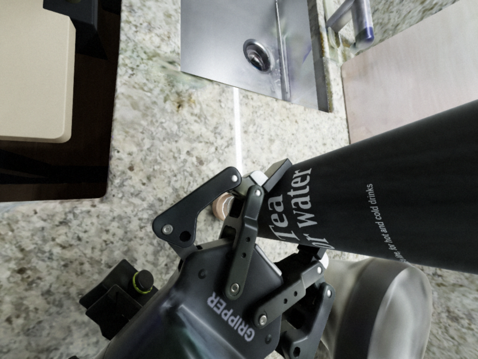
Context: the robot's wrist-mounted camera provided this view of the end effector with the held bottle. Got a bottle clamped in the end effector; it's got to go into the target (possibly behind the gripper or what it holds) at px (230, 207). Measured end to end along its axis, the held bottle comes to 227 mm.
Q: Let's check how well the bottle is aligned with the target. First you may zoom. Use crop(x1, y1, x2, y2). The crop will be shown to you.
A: crop(190, 180, 300, 290)
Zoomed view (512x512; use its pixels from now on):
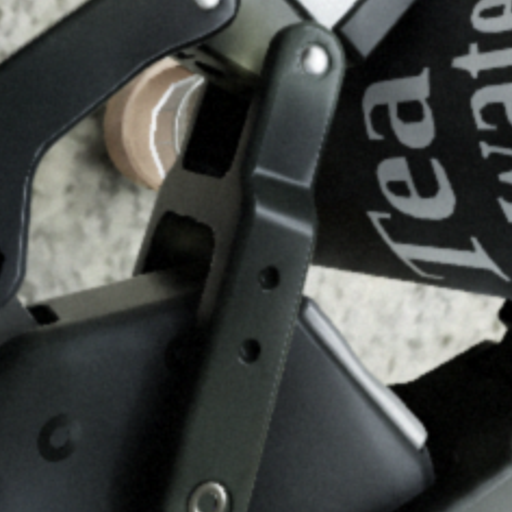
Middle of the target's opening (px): (188, 126)
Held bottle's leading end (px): (206, 136)
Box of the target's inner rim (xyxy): [129, 64, 243, 189]
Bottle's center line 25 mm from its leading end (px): (246, 132)
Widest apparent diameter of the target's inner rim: 127 px
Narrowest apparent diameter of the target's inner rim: 113 px
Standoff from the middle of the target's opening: 9.1 mm
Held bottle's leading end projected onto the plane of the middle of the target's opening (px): (195, 134)
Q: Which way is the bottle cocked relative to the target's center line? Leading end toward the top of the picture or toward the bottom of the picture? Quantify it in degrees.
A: 5.6° down
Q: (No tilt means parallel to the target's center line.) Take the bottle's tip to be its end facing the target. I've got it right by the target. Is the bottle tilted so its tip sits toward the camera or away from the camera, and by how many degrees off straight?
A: Tip toward the camera, 4.7°
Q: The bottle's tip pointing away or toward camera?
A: toward
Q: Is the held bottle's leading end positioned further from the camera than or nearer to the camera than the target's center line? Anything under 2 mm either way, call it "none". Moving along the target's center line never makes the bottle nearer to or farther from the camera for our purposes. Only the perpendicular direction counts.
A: Further
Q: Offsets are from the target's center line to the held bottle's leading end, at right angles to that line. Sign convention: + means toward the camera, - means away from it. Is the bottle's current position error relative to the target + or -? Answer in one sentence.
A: The error is -.
